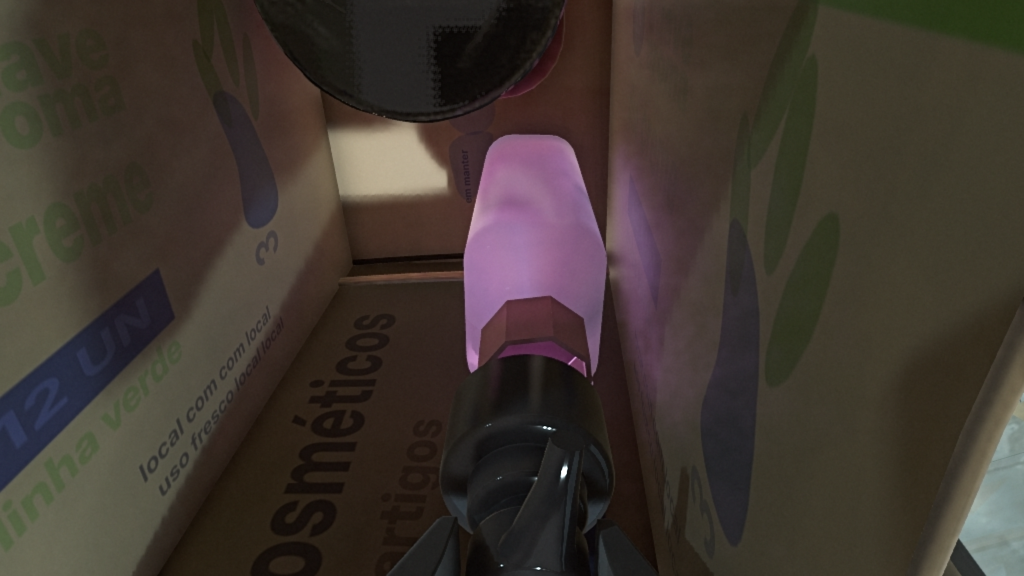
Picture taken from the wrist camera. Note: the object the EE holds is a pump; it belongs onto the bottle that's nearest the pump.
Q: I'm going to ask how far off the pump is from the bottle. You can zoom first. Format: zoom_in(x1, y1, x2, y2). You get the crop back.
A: zoom_in(350, 206, 720, 576)
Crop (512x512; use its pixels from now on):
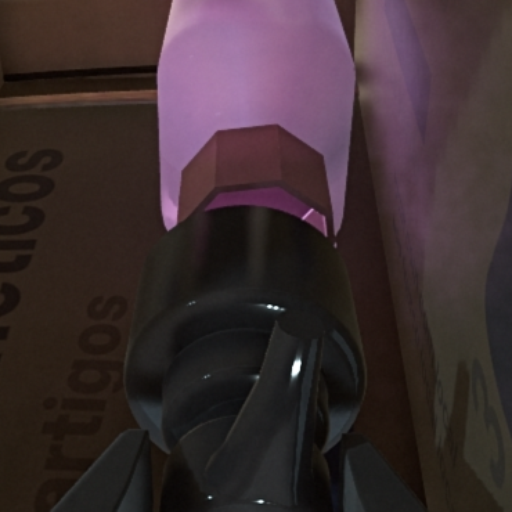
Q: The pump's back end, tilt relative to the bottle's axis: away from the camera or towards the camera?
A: Towards
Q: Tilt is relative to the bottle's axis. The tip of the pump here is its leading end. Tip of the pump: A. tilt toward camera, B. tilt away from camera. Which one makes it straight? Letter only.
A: A
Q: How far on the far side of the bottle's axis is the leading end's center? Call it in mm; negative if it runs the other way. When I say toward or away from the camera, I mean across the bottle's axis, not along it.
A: 0
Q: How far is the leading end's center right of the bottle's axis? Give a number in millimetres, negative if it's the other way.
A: -3
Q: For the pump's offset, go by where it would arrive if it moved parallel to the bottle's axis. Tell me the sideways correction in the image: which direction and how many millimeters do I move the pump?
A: Right, 3 mm
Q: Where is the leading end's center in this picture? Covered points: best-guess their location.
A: (244, 295)
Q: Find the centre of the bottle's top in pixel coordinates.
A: (257, 248)
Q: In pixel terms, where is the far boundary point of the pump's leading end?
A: (246, 377)
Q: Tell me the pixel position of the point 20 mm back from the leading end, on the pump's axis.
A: (244, 380)
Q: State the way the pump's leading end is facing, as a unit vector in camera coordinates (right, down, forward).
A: [0.01, -0.43, 0.90]
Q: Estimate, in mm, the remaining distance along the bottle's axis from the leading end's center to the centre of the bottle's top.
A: 12 mm
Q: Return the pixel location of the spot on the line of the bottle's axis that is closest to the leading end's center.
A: (259, 293)
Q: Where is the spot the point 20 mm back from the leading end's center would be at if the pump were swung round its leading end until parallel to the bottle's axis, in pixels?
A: (245, 386)
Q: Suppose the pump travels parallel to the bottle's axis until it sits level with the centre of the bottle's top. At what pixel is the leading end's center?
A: (243, 250)
